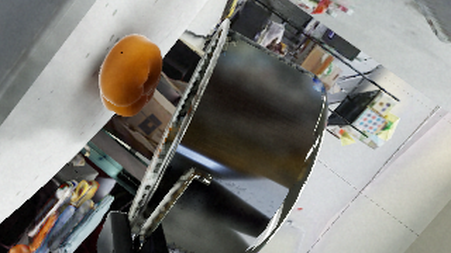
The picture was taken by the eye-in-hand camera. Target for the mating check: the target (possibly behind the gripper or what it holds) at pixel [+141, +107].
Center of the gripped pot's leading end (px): [170, 129]
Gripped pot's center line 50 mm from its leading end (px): [251, 167]
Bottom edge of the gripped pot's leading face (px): [121, 231]
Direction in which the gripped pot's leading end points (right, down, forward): [-0.90, -0.43, 0.03]
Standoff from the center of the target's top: 19.8 mm
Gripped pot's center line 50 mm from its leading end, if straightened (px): [242, 185]
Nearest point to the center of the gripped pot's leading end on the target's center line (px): [169, 129]
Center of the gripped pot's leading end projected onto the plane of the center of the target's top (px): [143, 108]
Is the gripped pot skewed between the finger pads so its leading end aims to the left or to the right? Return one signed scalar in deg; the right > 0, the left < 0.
-68
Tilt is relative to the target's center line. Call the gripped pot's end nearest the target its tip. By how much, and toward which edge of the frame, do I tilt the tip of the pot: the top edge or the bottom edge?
13° toward the top edge
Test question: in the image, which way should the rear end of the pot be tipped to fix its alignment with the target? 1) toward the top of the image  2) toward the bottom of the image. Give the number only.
2
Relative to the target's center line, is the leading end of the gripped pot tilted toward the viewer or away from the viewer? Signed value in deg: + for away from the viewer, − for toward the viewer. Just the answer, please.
-7
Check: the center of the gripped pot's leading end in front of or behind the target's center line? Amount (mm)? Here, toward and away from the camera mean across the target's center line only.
Unclear from this view: somewhere between 4.0 mm behind and 23.0 mm behind. I'd look again from closer, or from another side.
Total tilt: 15 degrees
